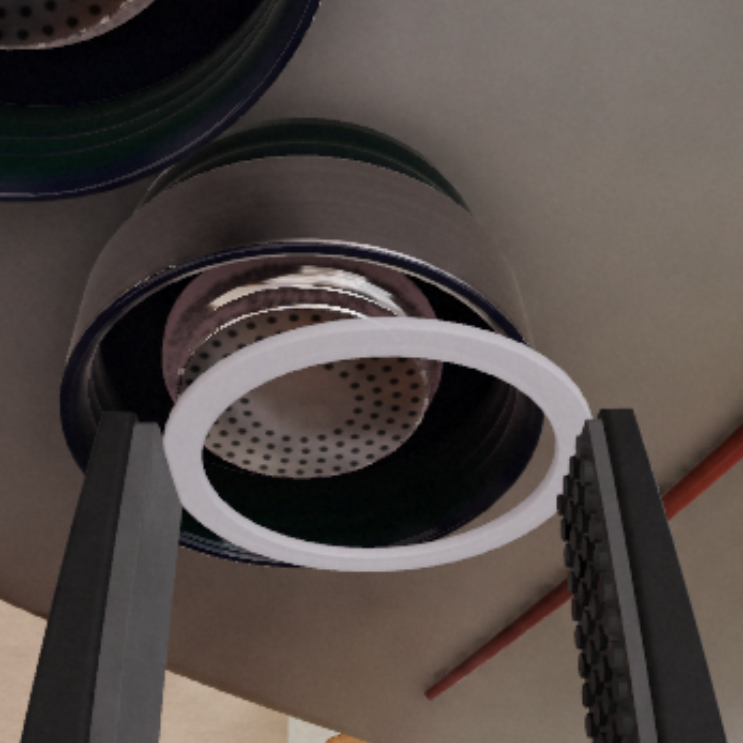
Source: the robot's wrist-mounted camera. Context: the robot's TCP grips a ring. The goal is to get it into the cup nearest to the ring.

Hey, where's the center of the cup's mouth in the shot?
(301, 439)

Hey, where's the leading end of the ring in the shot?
(379, 462)

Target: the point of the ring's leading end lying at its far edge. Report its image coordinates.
(377, 562)

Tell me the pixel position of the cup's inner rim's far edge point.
(312, 564)

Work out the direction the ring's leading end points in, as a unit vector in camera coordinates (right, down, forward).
[-0.03, -0.76, 0.65]

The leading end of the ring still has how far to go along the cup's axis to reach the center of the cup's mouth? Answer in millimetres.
4.2 mm

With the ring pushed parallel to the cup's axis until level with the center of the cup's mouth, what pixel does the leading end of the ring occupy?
(377, 438)

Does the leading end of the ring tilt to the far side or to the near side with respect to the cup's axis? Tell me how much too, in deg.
Near side, 4.8°

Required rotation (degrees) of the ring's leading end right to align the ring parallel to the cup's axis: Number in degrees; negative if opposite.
-1.1

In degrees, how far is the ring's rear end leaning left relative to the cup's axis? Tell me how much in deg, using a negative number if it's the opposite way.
1.1

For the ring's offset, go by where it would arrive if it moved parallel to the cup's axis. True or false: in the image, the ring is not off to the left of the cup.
True

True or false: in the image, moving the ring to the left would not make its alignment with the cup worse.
True

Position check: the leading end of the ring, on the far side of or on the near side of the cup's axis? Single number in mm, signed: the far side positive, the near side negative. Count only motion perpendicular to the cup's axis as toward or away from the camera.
0.4
